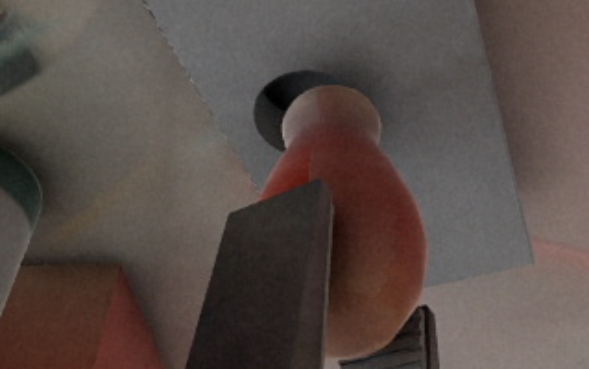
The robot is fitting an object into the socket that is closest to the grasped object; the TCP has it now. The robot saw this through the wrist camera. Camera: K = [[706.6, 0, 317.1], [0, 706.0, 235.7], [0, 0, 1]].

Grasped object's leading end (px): (331, 123)
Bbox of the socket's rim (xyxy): [253, 70, 360, 157]
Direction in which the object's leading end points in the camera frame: [-0.01, -0.73, 0.68]
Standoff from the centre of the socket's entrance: 10 mm
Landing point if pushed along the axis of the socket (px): (331, 100)
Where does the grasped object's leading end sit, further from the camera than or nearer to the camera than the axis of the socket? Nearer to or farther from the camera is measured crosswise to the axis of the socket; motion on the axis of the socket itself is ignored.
Nearer
